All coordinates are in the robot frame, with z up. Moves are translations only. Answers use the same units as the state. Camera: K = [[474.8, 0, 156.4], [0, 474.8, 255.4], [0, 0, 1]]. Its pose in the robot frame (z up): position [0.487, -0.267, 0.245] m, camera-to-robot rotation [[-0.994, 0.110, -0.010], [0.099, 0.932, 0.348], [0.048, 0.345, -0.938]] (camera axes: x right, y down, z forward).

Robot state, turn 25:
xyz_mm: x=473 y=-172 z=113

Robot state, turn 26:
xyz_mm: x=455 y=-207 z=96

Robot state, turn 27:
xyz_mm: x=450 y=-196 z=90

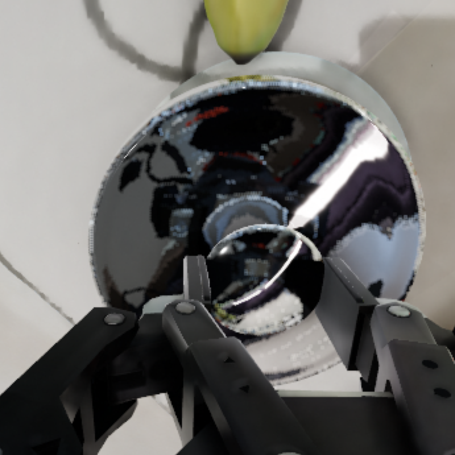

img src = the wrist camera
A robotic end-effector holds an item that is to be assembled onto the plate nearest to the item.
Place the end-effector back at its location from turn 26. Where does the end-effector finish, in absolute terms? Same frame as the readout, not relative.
x=455 y=-207 z=96
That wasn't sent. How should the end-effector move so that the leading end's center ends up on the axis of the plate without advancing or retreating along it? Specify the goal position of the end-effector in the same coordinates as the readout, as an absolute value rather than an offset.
x=431 y=-195 z=90
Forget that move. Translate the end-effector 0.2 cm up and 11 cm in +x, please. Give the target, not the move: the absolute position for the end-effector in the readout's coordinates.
x=560 y=-196 z=92
